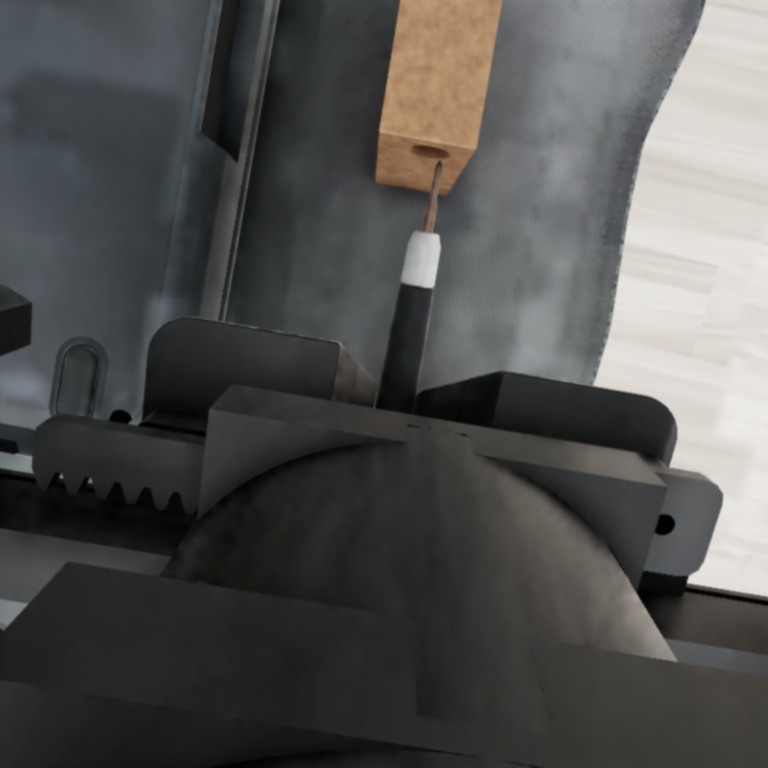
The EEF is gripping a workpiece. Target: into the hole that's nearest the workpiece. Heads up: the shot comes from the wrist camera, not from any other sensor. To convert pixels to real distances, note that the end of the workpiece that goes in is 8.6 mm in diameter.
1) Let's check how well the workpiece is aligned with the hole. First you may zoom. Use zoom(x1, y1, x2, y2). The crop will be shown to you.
zoom(320, 110, 500, 290)
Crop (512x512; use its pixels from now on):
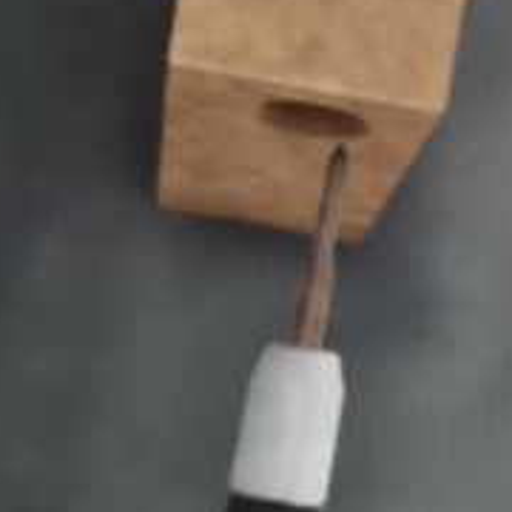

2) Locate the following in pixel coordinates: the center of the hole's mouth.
[309, 119]

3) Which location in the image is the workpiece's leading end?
[342, 135]

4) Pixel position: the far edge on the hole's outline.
[307, 135]

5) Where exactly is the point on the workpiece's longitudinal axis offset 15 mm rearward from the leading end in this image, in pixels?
[308, 323]

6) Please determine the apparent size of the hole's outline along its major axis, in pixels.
123

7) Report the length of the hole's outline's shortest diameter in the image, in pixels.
33

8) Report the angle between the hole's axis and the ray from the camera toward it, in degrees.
75.4

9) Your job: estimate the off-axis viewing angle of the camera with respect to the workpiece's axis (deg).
86.1

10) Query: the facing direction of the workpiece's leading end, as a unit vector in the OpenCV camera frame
[0.17, -0.95, -0.25]

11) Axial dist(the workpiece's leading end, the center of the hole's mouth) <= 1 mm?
Yes

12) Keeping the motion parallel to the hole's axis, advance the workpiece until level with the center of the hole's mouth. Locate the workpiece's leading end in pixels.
[343, 133]

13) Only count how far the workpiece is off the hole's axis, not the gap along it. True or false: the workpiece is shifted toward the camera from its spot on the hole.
False

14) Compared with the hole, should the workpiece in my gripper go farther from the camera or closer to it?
It should go closer to the camera.

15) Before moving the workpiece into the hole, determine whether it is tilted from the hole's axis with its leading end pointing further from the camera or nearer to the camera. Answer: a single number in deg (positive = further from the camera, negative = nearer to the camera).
-10.4

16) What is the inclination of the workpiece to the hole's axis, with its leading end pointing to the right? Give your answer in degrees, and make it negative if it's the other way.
0.7
